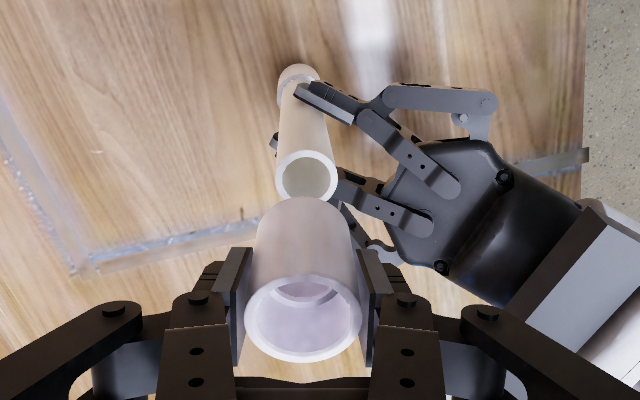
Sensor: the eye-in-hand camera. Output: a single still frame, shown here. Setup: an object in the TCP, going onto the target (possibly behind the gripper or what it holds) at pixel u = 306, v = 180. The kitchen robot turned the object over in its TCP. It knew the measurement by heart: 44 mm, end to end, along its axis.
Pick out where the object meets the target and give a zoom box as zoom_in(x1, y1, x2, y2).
zoom_in(150, 120, 390, 360)
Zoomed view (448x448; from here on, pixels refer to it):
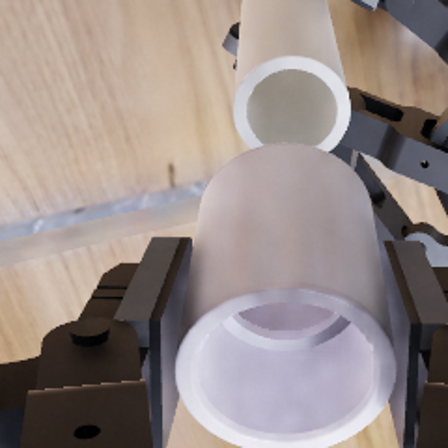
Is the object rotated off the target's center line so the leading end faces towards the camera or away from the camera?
Towards
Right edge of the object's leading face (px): (372, 214)
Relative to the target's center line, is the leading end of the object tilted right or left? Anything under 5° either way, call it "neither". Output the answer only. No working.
neither
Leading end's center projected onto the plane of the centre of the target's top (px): (283, 142)
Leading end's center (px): (286, 217)
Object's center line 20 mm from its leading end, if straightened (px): (288, 275)
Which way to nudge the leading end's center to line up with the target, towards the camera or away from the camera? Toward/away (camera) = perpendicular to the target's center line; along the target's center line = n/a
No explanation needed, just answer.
Towards
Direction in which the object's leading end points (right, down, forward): [-0.03, -0.48, 0.87]
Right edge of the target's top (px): (350, 109)
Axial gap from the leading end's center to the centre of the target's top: 33.8 mm
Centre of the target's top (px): (291, 112)
